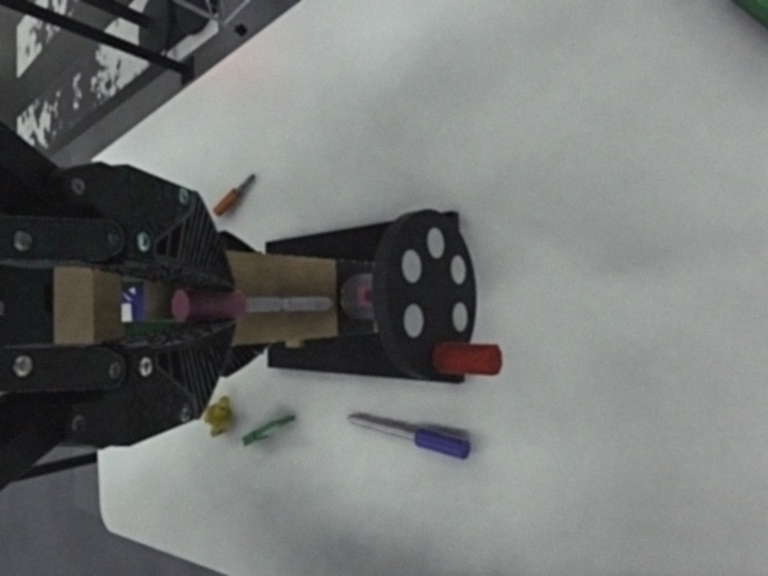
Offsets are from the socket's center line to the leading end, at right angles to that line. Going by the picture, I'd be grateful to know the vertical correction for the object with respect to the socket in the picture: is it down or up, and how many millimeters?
Up, 3.8 mm
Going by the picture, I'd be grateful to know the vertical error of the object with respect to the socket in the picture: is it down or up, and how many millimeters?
Down, 3.8 mm
